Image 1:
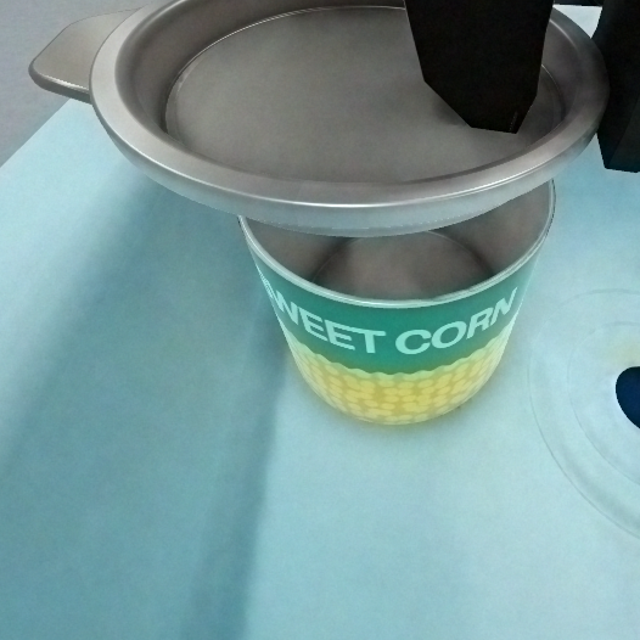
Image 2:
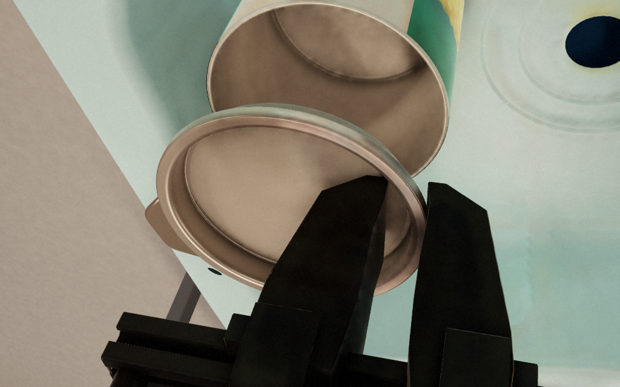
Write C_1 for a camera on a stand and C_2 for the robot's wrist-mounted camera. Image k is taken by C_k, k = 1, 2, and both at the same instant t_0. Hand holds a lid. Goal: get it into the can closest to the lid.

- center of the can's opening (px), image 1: (403, 169)
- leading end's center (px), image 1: (378, 93)
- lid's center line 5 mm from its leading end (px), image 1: (376, 62)
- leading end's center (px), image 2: (297, 194)
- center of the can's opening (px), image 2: (324, 110)
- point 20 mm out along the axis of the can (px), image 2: (305, 167)
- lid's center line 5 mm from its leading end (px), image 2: (292, 209)
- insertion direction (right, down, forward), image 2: [0.22, -0.71, 0.67]
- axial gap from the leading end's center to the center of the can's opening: 21.2 mm
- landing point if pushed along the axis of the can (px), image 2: (317, 134)
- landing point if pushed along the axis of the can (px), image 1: (383, 195)

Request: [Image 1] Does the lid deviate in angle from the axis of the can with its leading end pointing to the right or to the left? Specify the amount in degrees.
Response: right, 1°

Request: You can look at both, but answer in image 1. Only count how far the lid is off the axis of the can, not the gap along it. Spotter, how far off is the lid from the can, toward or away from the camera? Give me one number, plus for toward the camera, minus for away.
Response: +7.1 mm

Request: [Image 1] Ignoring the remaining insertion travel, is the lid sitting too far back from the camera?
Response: No.

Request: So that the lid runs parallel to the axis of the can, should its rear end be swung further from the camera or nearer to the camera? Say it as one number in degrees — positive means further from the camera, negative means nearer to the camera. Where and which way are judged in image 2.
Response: -1
